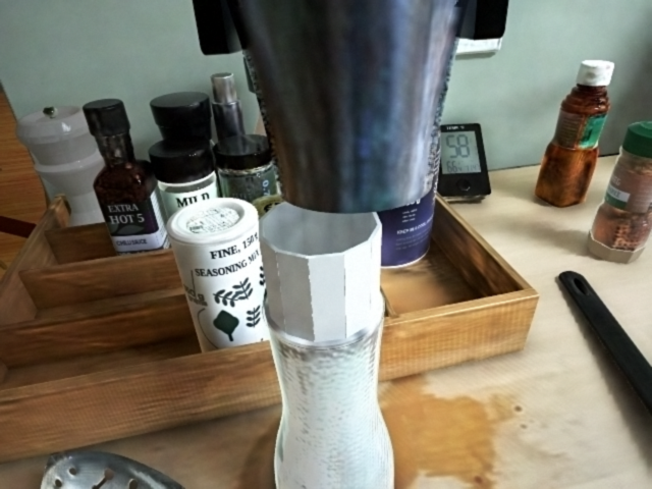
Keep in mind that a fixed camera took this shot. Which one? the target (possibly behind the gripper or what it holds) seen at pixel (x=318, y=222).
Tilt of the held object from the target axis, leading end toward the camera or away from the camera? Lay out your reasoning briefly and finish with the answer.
Leading end at (353, 184)
30 mm back along its center line: (350, 82)
If it were straight, that would be at (353, 84)
The difference has a component of 3.0 px away from the camera
At about 0.9 px/mm, that's 3.0 / 0.9 = 3.3 mm
Its top leans asin(3.3 / 30) = 6° that way, so its leading end points toward the camera
So: toward
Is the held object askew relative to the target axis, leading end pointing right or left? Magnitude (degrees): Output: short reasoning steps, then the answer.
Leading end at (353, 184)
30 mm back along its center line: (350, 82)
If it were straight, that would be at (353, 84)
The difference has a component of 1.9 px left
At about 3.61 px/mm, that's 1.9 / 3.61 = 0.5 mm
Its top leans asin(0.5 / 30) = 1° that way, so its leading end points right
So: 1° right
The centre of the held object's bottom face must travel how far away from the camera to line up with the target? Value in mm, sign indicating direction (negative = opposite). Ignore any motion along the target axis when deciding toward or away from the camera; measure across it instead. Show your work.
Leading end at (353, 184), target at (318, 222)
Gap along the axis ≈ 14.9 mm
Pushed straight on, it lands at (354, 224)
Its miss has a component of 3.5 px toward the camera
Scale that way ≈ 1.54 px/mm
Offset = 3.5 / 1.54 = 2.3 mm
So: 2.3
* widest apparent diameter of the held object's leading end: 153 px
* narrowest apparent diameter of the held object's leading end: 52 px
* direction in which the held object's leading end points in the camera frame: [0.06, 0.89, 0.46]
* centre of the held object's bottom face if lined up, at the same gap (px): (316, 182)
